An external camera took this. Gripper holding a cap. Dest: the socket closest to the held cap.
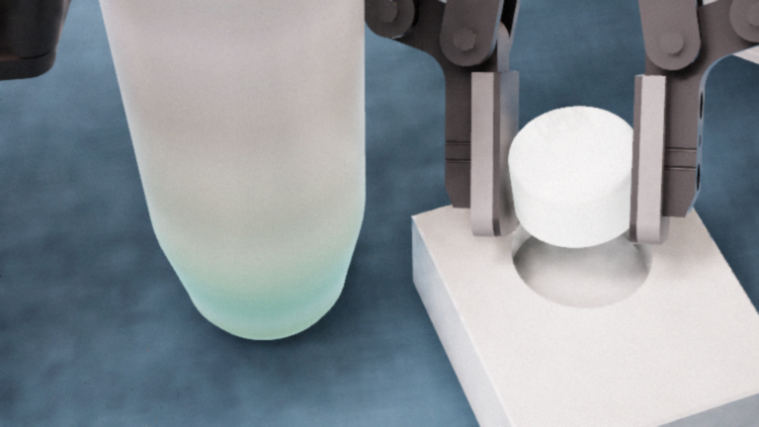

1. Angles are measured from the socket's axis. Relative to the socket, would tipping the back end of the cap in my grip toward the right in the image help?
Yes

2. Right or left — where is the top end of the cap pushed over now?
It is pushed over to the left.

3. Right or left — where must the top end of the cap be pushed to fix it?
It must be pushed to the right.

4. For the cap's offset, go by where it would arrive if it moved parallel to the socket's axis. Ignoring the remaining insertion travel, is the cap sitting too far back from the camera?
Yes.

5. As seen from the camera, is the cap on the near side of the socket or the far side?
far

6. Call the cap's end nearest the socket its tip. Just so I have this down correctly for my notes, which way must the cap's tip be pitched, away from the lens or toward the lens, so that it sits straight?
Away

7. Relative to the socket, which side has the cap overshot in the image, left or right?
Left
